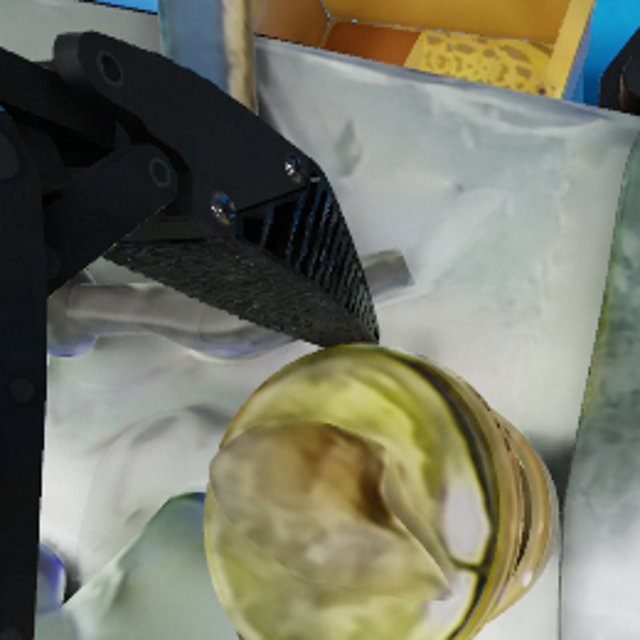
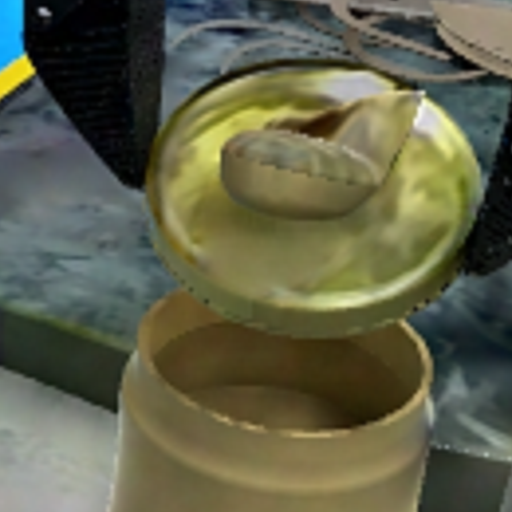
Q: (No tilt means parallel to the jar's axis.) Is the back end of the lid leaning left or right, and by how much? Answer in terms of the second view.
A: Left, 3.1°
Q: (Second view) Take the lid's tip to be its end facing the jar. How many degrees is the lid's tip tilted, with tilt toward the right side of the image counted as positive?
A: 3.1°
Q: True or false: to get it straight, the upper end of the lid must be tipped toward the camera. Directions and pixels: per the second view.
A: False
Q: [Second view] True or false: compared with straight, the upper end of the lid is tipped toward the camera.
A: True
